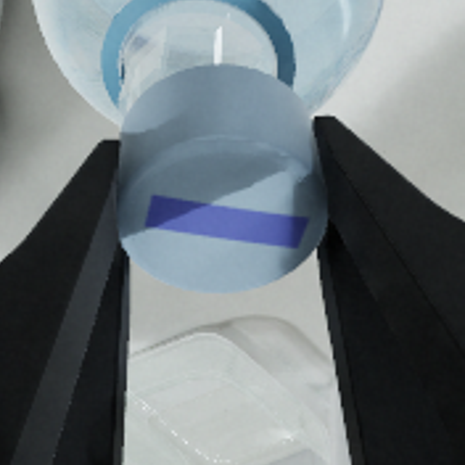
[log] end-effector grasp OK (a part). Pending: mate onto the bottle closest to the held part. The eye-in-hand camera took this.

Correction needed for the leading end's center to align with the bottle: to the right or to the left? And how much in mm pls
left, 4.1 mm
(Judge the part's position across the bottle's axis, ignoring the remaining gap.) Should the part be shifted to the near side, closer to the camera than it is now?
Yes
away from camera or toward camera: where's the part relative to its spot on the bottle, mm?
away from camera, 1.5 mm
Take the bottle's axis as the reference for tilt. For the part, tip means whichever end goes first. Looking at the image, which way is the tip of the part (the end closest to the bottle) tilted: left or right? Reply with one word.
left
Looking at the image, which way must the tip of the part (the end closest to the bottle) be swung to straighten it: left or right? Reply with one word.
right
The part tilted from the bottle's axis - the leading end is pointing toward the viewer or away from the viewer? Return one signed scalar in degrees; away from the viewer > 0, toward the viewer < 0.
-2
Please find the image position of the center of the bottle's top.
(190, 129)
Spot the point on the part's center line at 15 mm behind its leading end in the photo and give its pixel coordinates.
(222, 214)
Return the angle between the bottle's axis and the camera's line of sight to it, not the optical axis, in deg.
33 degrees
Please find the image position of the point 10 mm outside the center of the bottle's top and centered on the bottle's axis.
(186, 168)
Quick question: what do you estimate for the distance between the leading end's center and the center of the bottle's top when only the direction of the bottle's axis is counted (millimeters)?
2.1 mm
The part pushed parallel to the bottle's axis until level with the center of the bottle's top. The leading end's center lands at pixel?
(217, 139)
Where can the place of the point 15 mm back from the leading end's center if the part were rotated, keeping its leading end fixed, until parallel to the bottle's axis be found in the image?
(213, 211)
